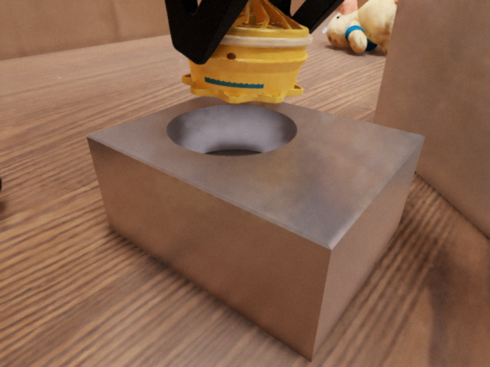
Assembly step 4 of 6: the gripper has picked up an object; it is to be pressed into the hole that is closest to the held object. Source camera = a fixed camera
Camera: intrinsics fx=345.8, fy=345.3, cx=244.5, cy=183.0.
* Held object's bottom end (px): (242, 86)
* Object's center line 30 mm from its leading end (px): (247, 7)
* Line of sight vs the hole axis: 68°
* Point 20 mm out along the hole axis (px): (231, 76)
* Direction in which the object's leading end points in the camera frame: [-0.06, 0.87, 0.49]
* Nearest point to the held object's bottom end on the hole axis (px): (231, 96)
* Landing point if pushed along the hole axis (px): (242, 114)

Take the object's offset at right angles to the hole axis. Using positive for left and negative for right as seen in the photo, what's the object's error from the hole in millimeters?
-4.6 mm

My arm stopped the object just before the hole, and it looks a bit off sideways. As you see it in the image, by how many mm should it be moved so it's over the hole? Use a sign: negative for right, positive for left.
+4.6 mm

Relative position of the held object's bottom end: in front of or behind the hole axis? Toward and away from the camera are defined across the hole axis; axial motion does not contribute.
Behind

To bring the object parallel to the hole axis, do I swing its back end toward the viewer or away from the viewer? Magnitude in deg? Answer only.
Toward, 2°

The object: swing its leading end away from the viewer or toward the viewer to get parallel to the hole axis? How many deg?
Away, 2°
